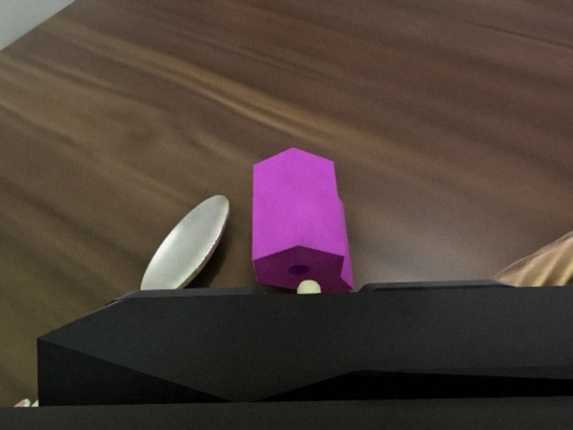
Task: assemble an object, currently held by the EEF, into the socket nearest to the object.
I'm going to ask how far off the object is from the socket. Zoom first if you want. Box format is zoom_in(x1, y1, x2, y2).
zoom_in(240, 230, 340, 330)
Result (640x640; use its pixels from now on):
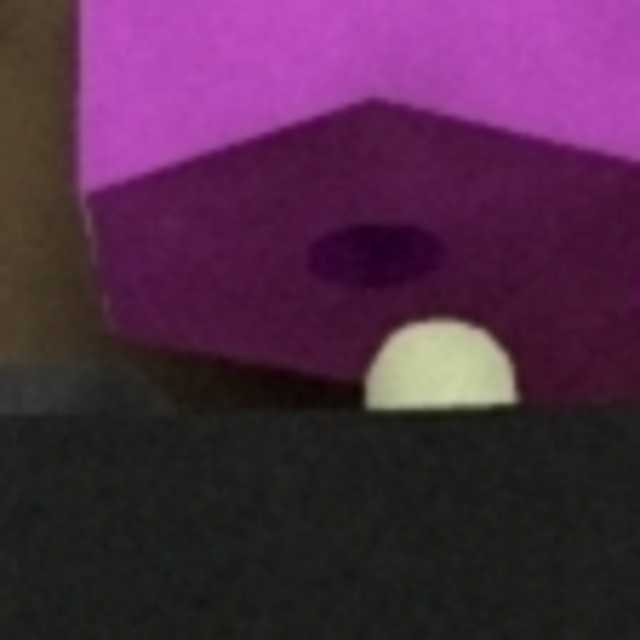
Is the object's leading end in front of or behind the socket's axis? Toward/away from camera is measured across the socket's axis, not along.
in front
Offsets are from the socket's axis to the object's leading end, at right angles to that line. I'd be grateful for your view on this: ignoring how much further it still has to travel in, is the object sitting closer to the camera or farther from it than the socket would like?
closer
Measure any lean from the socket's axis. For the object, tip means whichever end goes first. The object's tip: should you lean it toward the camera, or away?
toward
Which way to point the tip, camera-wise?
Toward the camera.
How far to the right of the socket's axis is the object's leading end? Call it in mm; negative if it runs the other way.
+3
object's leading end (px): (439, 341)
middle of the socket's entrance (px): (375, 256)
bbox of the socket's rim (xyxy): [304, 223, 447, 287]
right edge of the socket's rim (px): (448, 252)
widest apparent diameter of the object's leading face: 133 px
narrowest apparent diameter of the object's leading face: 70 px
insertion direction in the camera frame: [-0.03, -0.83, 0.55]
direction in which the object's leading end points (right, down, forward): [0.00, -0.76, 0.65]
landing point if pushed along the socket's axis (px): (428, 178)
